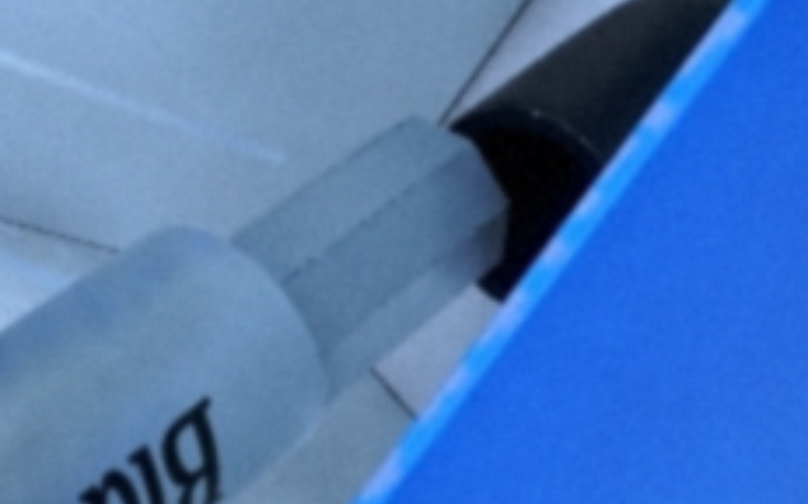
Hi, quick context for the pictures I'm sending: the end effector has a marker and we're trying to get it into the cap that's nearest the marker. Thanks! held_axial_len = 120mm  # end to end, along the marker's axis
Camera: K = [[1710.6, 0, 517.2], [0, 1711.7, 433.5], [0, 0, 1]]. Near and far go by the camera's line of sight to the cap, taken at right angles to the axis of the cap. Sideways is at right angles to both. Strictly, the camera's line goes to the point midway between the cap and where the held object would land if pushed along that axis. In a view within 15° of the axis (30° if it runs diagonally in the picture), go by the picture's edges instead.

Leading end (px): (437, 198)
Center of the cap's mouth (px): (528, 218)
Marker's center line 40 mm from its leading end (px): (137, 427)
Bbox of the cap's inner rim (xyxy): [445, 126, 612, 304]
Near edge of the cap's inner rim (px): (588, 170)
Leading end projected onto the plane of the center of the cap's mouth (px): (453, 185)
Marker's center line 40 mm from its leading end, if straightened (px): (151, 422)
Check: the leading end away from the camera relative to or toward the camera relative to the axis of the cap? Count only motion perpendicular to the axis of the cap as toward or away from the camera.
Away
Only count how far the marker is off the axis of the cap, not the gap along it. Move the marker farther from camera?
No
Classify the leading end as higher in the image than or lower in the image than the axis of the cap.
Higher
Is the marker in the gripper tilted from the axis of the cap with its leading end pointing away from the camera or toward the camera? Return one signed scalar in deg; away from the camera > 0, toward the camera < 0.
-3
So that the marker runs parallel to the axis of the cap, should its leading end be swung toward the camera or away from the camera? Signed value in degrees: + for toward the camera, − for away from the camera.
-3
